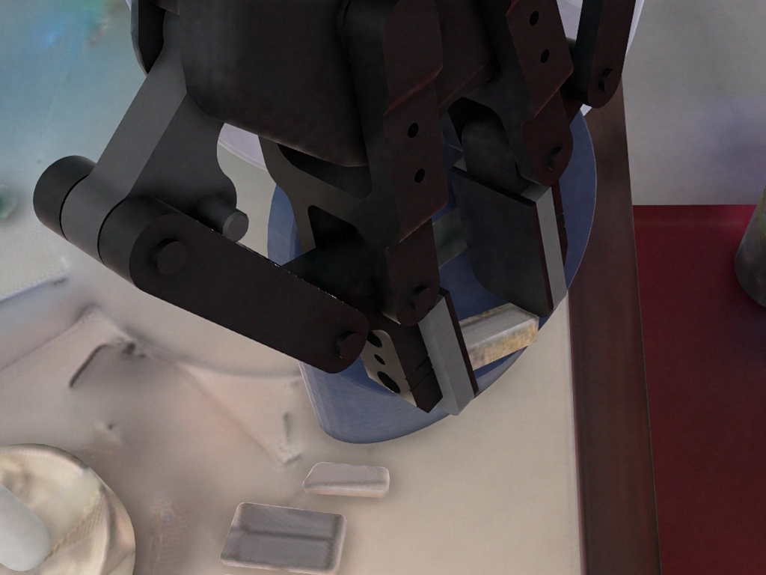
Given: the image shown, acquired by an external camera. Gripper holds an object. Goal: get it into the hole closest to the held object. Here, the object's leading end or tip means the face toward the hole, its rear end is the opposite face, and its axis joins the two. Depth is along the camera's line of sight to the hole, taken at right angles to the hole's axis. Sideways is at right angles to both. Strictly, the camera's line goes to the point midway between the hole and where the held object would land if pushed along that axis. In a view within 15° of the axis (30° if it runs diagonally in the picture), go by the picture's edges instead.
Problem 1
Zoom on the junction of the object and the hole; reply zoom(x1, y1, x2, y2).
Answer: zoom(200, 30, 590, 420)
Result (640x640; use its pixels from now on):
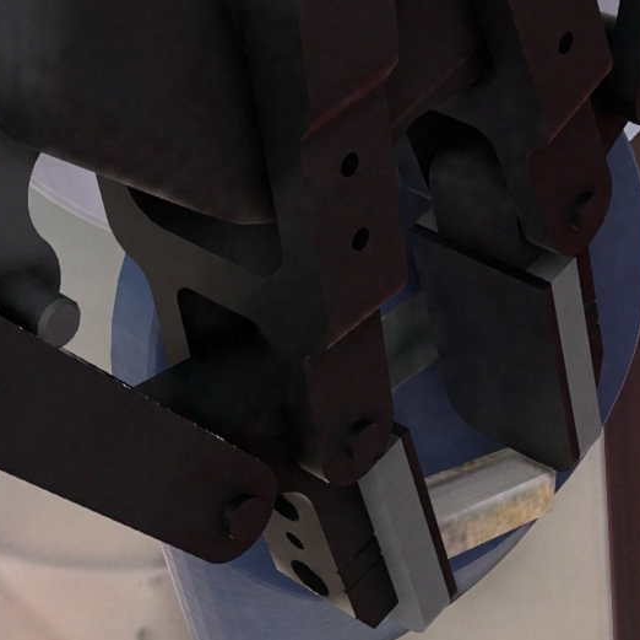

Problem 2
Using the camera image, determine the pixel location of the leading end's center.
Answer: (440, 487)

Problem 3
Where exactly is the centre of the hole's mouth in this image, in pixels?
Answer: (420, 330)

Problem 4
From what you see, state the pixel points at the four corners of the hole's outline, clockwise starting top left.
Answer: (324, 364), (489, 241), (511, 299), (350, 420)

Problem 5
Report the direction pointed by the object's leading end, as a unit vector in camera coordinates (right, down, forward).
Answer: [-0.67, -0.32, 0.67]

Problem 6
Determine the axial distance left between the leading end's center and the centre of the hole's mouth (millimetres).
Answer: 17.3

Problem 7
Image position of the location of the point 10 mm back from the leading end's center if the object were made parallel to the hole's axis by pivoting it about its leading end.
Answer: (482, 515)

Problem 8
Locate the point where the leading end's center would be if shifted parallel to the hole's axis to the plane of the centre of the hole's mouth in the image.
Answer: (372, 442)

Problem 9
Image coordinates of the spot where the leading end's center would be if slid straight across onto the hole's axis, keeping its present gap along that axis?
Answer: (490, 370)

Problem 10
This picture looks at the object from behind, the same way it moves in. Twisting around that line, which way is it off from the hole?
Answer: Clockwise.

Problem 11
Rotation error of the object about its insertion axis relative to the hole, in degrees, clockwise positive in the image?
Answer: +26

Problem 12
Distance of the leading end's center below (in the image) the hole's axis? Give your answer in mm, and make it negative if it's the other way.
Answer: +17.4

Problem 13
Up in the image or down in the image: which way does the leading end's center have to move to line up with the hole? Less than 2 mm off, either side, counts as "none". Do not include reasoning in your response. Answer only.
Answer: Up

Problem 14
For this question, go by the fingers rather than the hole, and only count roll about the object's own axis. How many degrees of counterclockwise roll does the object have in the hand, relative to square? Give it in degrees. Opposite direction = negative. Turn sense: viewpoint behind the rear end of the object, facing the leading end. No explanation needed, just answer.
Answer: -27

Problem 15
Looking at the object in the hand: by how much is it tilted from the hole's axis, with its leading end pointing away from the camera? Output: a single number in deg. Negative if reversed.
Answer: -9

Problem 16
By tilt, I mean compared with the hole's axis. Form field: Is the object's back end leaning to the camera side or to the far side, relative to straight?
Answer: The back end leans 9° to the far side.

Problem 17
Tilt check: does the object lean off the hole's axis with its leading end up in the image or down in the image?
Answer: Down

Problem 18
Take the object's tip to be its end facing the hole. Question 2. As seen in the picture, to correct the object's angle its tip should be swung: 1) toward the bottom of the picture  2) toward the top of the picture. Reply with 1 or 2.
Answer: 2
